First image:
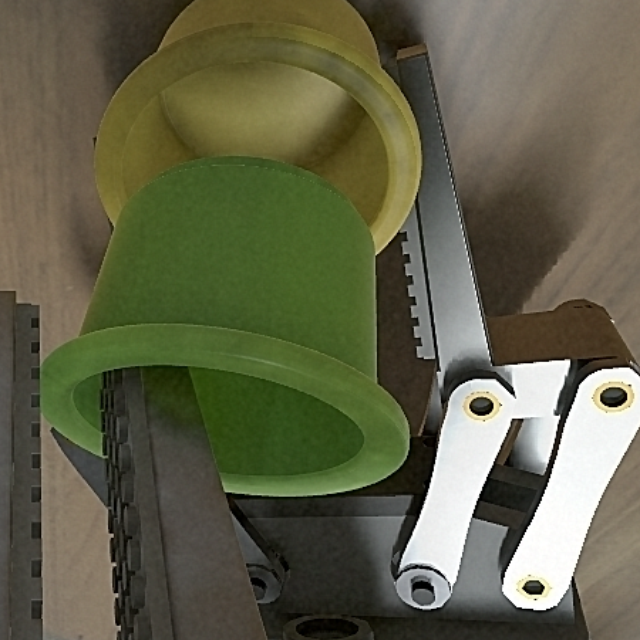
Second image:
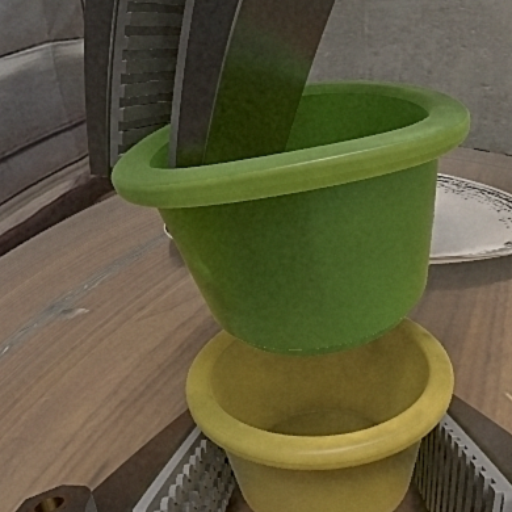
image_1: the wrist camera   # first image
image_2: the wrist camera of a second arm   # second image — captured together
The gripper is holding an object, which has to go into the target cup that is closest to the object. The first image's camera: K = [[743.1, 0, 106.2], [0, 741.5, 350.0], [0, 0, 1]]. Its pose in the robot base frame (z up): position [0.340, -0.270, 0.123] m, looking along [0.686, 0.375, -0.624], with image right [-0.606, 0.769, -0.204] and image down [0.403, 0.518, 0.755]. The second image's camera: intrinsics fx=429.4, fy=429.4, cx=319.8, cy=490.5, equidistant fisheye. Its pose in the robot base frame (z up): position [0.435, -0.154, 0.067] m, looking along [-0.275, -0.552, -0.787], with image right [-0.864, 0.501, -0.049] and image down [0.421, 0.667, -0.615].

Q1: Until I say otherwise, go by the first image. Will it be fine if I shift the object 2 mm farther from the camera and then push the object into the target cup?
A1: Not yet. Swing the object's back end 13° closer to the camera, pivoting on its leading end. Then make that move, and guide it straight in.
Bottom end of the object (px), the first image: (242, 234)
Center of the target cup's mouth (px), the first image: (248, 187)
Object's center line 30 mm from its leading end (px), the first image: (215, 408)
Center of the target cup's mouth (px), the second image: (318, 357)
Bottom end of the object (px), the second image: (318, 288)
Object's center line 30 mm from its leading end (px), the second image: (288, 137)
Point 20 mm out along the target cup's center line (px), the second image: (312, 266)
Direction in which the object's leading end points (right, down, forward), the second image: [0.14, 0.44, 0.89]
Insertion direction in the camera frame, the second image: [0.05, 0.62, 0.79]
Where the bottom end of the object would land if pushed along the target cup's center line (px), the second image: (321, 352)
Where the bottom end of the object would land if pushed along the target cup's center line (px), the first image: (250, 177)
